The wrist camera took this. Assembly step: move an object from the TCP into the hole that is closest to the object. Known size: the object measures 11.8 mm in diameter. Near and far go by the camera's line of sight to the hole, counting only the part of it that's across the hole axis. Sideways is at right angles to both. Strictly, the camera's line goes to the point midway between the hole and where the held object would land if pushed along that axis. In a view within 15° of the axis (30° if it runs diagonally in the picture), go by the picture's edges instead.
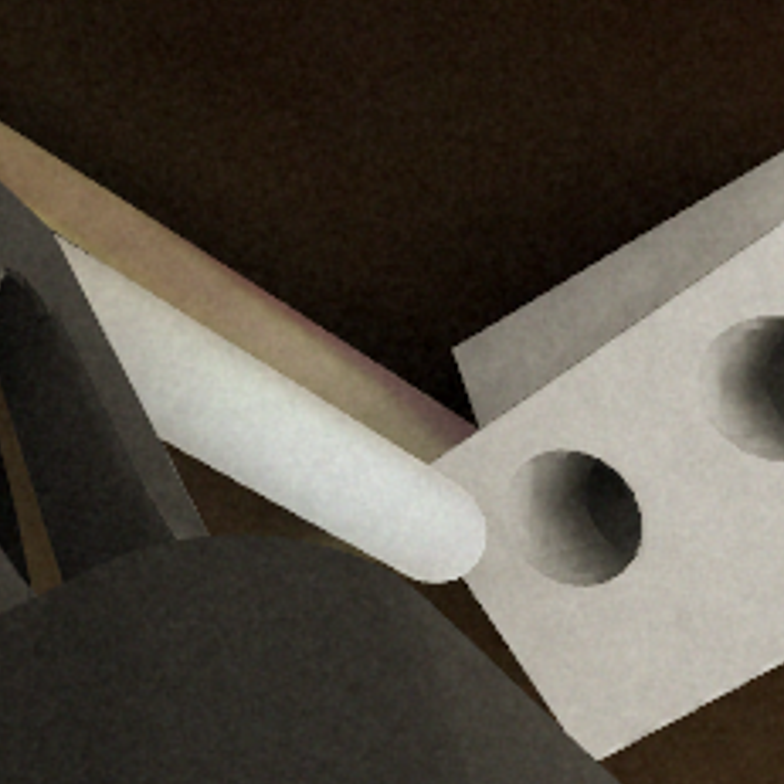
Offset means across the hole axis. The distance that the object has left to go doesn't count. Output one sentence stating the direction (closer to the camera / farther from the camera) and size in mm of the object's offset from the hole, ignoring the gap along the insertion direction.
The object is 2.1 mm farther from the camera.
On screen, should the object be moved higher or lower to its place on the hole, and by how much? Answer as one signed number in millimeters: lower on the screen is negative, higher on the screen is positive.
-1.0 mm
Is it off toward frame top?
Yes
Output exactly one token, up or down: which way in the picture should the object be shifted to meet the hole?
down
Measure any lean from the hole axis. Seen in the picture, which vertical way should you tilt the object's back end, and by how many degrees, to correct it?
Down, 19°
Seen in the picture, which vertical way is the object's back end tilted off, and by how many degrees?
Up, 19°
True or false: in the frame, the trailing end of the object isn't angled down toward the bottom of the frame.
True
